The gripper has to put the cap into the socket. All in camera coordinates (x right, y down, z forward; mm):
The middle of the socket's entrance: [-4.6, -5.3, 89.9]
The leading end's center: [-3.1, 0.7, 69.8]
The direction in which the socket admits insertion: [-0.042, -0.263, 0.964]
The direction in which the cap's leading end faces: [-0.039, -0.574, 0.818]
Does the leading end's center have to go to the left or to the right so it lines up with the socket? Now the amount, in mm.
1 mm left
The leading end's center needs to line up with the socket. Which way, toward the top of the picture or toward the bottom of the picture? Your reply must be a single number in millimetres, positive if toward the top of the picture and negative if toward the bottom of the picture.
0
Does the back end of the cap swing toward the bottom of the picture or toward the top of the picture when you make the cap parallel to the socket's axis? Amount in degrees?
20° up
